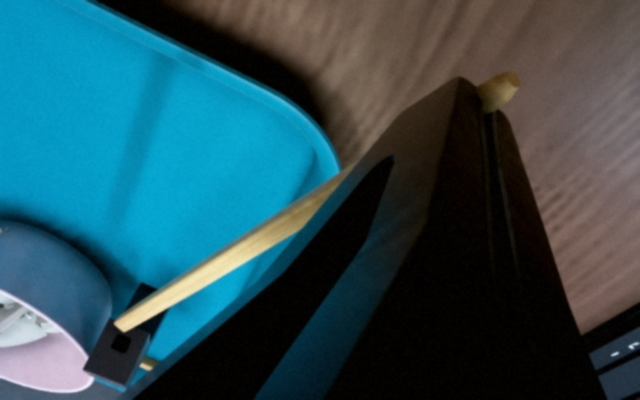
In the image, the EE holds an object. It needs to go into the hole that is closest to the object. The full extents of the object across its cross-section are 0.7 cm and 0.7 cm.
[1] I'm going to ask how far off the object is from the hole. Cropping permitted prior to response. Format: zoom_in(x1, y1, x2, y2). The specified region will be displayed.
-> zoom_in(60, 280, 170, 390)
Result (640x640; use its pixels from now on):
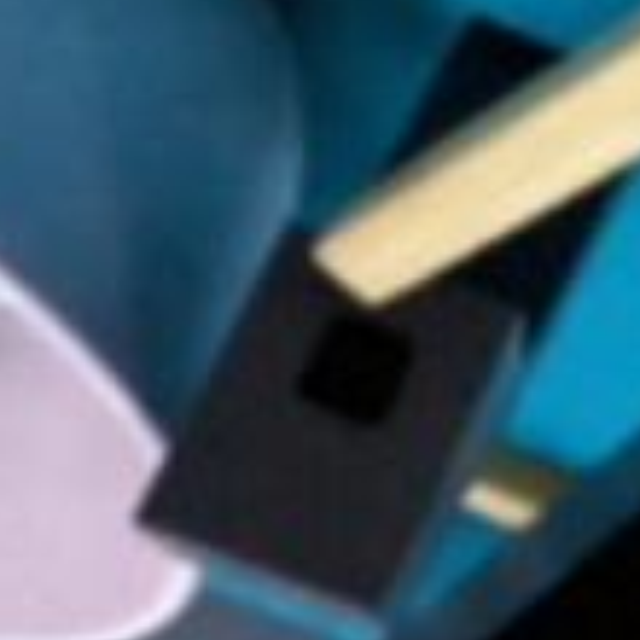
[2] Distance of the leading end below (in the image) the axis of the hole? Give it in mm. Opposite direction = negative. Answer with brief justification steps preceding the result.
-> Leading end at [369, 248], hole at [356, 367]
Gap along the axis ≈ 6.5 mm
Pushed straight in, it lands at [372, 261]
Its miss has a component of 107.8 px up in the image
Scale that way ≈ 12.32 px/mm
Offset = 107.8 / 12.32 = 8.8 mm
Answer: -8.8
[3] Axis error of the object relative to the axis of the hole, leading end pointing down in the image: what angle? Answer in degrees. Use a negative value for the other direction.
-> -1
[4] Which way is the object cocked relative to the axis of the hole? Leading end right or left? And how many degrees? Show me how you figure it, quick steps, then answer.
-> Leading end at [369, 248]
50 mm back along its center line: [520, 155]
If it were straight, that would be at [338, 126]
The difference has a component of 183.4 px right
At about 15.24 px/mm, that's 183.4 / 15.24 = 12.0 mm
Its tail end leans asin(12.0 / 50) = 14° that way, so its leading end points left
Answer: 14° left
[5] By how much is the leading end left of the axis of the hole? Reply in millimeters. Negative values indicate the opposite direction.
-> -0.1
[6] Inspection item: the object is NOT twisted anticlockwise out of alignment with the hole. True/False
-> True
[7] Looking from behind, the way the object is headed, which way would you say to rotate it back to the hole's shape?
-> Counterclockwise.
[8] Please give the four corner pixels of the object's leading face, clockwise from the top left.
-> [365, 187], [431, 241], [373, 309], [306, 255]
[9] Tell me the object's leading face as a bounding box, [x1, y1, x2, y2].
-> [306, 187, 431, 309]
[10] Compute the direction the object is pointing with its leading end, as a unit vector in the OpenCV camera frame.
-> [-0.50, 0.31, 0.81]
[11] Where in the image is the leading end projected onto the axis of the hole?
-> [353, 357]
